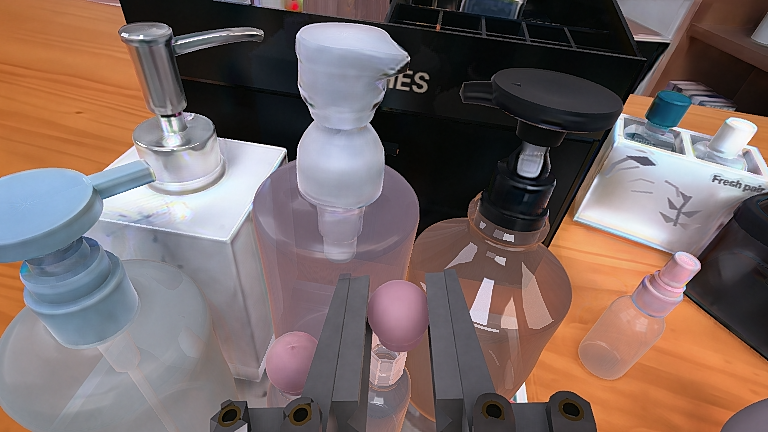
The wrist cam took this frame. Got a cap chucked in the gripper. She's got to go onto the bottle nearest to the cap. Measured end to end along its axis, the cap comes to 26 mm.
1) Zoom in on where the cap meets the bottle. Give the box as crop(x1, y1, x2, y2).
crop(330, 280, 460, 410)
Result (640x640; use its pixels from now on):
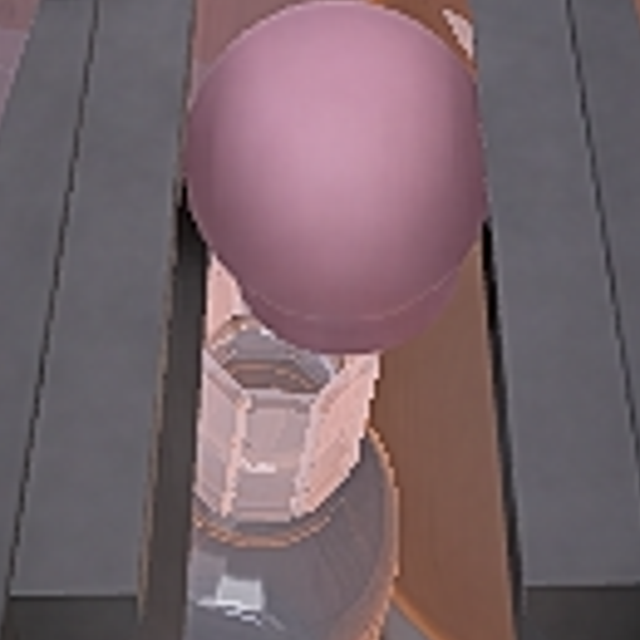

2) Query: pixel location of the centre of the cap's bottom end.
(347, 260)

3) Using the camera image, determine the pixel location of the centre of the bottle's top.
(282, 312)

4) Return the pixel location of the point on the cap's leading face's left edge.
(236, 249)

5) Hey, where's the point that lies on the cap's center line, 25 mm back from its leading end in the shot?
(331, 54)

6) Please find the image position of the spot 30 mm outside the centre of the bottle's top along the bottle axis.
(319, 105)

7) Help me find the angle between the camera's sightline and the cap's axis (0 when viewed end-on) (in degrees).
38°

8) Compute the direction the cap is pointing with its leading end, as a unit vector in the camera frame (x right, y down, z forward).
[0.07, 0.81, 0.58]

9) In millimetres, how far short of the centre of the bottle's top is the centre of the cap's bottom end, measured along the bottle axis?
9 mm

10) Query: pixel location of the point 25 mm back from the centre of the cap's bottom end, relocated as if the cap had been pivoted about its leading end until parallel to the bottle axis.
(385, 80)

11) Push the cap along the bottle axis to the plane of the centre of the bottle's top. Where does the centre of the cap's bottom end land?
(335, 314)

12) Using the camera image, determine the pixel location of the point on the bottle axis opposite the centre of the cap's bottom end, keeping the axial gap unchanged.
(292, 258)

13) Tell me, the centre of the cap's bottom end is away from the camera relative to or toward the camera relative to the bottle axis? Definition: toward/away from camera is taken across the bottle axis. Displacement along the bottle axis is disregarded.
away

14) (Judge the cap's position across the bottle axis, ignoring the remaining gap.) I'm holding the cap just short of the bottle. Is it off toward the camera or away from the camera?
It's off away from the camera.

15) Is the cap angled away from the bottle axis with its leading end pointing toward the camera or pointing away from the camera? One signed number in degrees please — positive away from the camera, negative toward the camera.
-4

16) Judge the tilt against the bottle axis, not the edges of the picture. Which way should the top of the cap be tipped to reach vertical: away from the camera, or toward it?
toward

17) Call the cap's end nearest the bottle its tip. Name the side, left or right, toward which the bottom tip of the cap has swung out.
right
